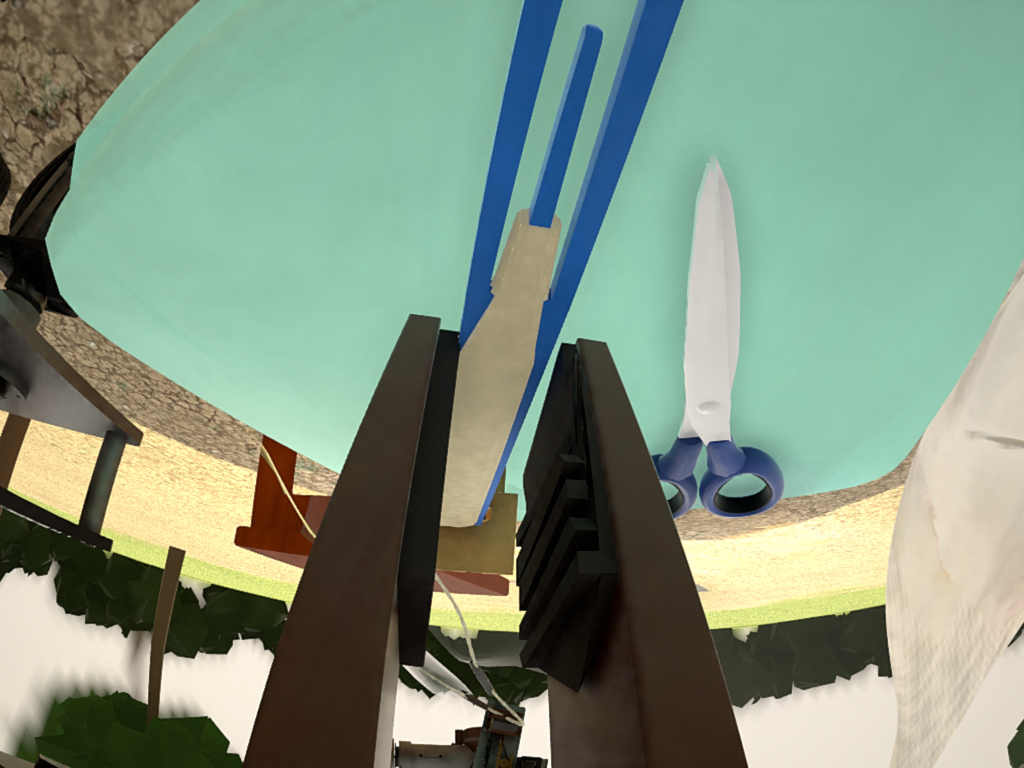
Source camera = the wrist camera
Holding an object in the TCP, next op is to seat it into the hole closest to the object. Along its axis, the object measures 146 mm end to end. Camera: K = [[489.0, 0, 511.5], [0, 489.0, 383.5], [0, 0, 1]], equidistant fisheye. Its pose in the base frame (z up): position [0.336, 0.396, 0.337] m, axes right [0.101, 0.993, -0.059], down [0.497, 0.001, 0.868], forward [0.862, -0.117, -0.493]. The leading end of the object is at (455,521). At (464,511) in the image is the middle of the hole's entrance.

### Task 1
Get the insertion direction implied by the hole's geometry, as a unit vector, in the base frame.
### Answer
[0.95, -0.23, -0.22]
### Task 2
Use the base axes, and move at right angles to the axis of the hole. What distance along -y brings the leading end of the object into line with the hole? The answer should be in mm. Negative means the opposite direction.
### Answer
-2.1
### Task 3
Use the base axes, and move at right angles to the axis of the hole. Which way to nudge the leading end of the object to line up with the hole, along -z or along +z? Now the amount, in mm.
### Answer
2.6 mm -z
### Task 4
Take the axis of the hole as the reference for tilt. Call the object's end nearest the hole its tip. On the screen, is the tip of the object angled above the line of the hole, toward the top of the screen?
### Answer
No
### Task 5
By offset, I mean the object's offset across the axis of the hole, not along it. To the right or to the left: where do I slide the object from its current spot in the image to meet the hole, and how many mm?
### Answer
To the right, 2.3 mm
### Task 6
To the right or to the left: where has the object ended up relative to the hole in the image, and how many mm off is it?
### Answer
To the left, 2.3 mm
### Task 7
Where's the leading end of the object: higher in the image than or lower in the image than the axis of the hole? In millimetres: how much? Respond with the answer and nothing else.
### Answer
2.5 mm lower
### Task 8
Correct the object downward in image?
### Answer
No
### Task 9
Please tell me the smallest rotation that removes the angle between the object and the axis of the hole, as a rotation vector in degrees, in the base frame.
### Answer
[5, 17, 2]
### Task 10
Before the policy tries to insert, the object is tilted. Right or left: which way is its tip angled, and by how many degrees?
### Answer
Left, 4 degrees
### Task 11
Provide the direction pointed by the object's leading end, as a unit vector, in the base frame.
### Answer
[0.96, -0.27, 0.08]
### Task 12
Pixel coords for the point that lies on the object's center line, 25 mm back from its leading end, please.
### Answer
(464,486)
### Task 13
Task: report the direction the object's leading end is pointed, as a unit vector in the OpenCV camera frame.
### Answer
[-0.18, 0.55, 0.82]
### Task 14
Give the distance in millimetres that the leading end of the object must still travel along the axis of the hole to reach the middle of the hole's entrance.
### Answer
Can't tell exactly when looking along the axis: probably 0 to 10 mm. A look from the side would settle it.
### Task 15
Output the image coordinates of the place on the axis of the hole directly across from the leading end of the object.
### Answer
(464,511)
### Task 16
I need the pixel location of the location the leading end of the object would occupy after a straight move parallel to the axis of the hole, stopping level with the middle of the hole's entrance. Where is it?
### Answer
(455,521)
